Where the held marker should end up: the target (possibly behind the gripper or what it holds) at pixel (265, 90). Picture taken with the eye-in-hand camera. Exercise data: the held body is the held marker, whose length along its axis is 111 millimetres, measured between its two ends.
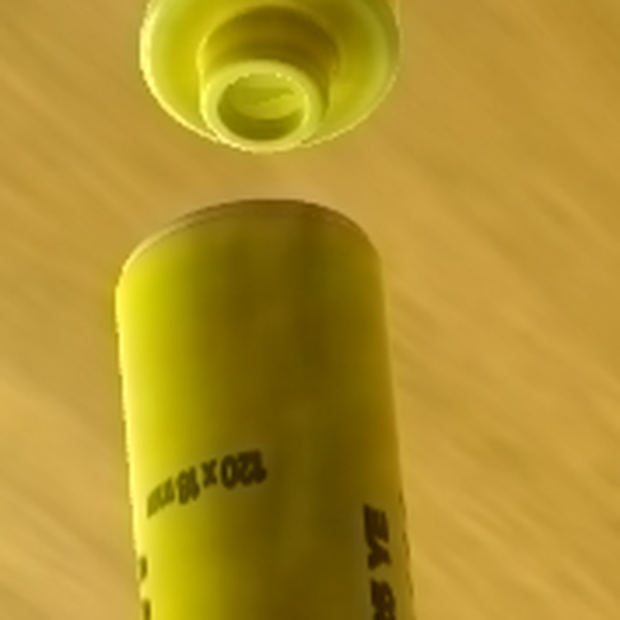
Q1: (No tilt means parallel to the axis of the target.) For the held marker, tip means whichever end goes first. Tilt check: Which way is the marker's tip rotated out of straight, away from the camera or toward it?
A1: The tip is rotated 11.1° toward the camera.
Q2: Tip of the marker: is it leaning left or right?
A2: Left.
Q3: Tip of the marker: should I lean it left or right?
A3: Right.
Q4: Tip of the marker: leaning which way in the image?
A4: Left
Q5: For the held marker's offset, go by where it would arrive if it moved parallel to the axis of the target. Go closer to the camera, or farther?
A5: Closer.
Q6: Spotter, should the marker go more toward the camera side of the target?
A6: Yes
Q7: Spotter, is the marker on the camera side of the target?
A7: No
